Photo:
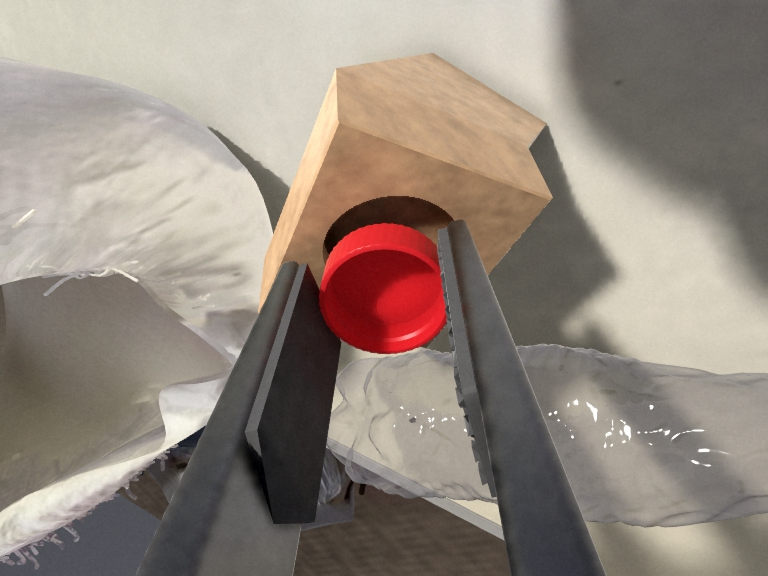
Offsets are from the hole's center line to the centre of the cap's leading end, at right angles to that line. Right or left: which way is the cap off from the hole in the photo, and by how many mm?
Left, 2.3 mm
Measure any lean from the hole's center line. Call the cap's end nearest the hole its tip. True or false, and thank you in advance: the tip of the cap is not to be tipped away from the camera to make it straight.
True
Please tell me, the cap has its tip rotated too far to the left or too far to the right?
Too far to the right.
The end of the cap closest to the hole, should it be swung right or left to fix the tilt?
It should be swung left.
